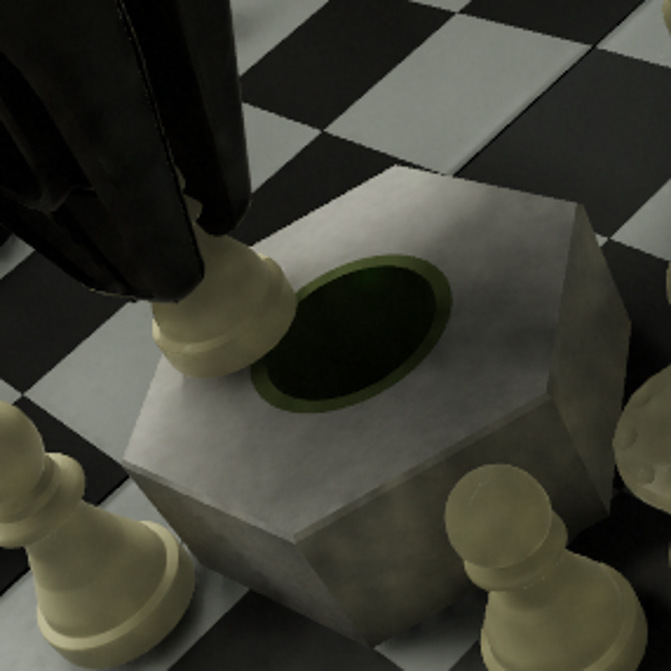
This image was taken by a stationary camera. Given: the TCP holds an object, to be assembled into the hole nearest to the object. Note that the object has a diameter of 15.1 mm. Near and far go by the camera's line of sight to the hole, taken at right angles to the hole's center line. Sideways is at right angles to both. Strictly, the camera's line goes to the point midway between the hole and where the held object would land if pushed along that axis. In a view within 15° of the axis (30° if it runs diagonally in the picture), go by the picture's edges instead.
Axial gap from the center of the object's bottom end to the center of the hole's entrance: 0 mm
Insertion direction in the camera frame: [0.35, 0.61, 0.71]
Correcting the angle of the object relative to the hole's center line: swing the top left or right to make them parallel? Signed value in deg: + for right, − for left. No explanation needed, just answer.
-0.2
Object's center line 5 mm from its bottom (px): [210, 293]
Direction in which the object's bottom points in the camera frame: [0.34, 0.62, 0.71]
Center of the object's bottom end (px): [233, 327]
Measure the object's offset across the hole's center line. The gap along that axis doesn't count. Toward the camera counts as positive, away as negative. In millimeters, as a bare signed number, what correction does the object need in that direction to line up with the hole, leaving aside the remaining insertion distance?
11
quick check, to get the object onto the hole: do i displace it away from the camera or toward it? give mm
toward the camera, 11 mm
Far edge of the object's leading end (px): [213, 293]
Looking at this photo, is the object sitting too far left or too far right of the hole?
It's sitting too far left.
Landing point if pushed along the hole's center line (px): [233, 328]
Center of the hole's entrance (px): [349, 331]
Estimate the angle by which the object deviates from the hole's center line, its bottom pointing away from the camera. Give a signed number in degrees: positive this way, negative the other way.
-0.1
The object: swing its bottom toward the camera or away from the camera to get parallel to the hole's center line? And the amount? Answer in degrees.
0.1° away
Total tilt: 0.3°
